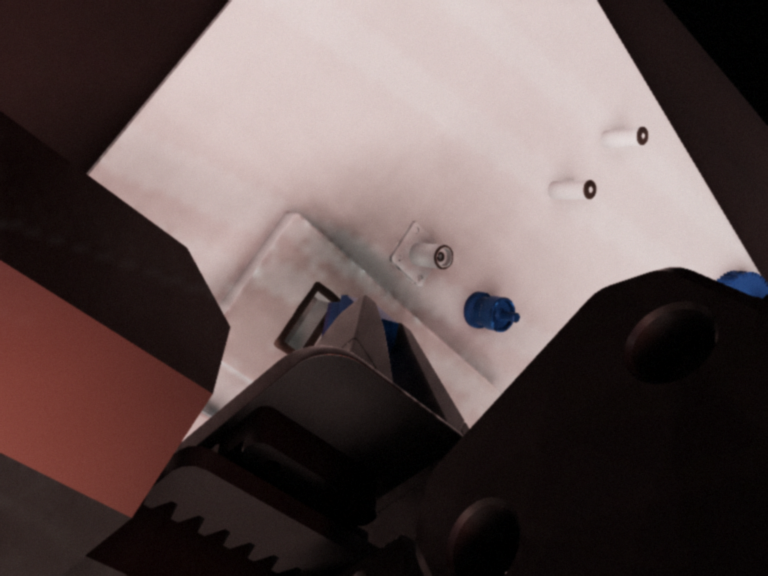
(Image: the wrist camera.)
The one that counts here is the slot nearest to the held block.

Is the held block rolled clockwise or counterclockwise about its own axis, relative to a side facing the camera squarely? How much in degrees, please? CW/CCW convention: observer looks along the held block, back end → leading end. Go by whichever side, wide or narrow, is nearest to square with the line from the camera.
clockwise, 11°
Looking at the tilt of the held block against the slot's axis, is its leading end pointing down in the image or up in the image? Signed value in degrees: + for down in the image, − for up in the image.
8
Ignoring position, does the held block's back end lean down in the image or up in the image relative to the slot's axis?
up
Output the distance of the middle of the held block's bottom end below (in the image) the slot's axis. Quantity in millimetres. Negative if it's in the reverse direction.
1.7
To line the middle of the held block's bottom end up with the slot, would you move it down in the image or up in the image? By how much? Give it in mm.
up, 1.7 mm
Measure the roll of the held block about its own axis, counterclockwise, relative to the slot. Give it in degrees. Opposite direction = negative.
20
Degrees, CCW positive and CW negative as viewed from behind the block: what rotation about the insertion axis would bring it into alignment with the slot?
-20°
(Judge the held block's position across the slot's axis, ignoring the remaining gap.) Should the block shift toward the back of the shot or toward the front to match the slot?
Toward the back
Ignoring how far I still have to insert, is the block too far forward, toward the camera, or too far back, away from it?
It's too far forward.
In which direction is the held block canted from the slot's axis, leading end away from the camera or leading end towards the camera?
away
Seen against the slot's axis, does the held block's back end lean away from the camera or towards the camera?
towards
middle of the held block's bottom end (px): (332, 335)
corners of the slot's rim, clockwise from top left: (317, 290), (333, 303), (300, 353), (283, 341)
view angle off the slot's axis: 29°
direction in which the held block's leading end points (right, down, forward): [-0.54, 0.04, 0.84]
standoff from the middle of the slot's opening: 21.7 mm
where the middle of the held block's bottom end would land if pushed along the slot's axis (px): (298, 323)
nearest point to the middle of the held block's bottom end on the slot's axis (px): (343, 333)
